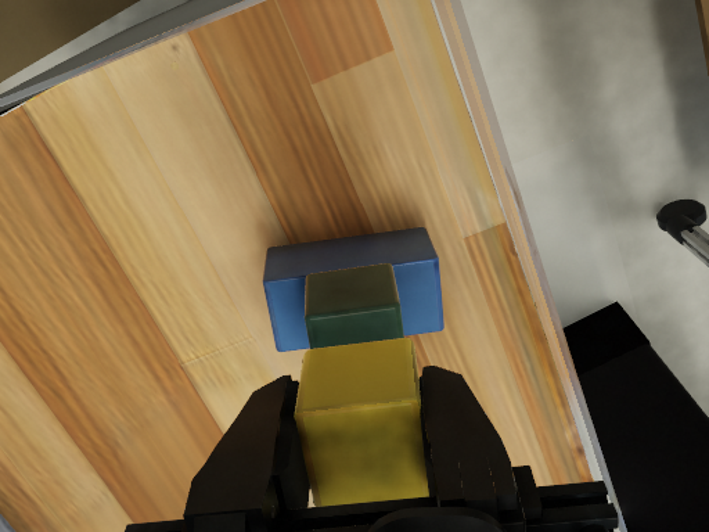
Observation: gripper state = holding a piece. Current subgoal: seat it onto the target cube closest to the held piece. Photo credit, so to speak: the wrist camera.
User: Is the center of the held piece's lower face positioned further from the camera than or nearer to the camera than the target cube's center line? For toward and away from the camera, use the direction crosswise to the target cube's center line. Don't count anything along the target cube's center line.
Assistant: Nearer

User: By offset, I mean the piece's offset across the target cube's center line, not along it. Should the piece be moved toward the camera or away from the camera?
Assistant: away from the camera

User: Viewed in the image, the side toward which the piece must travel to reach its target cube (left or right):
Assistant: Left

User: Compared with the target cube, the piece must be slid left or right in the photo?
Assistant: Left

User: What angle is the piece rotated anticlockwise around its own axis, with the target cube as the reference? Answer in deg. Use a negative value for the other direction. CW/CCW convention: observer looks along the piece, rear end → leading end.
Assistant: 1

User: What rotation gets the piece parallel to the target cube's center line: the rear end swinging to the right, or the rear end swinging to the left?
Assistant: Right

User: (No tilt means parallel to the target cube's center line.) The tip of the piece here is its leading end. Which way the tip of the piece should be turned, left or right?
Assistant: It should be turned to the left.

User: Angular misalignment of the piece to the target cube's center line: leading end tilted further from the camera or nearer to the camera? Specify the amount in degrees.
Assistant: Further, 1 degree

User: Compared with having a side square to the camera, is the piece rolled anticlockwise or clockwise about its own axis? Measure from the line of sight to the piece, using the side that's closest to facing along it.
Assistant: Anticlockwise

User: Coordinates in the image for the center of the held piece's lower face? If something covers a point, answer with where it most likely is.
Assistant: [365, 388]

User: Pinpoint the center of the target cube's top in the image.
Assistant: [358, 353]

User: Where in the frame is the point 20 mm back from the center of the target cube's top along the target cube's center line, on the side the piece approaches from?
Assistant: [362, 391]

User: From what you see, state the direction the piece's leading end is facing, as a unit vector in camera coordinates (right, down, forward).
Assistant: [0.02, -0.41, 0.91]

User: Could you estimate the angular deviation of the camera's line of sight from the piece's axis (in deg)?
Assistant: 34 degrees

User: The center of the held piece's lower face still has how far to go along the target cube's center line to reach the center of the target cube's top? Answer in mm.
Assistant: 24 mm

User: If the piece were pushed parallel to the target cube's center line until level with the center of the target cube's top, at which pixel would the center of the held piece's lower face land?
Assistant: [360, 343]

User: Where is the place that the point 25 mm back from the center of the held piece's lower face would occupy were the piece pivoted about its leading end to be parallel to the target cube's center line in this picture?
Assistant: [372, 448]
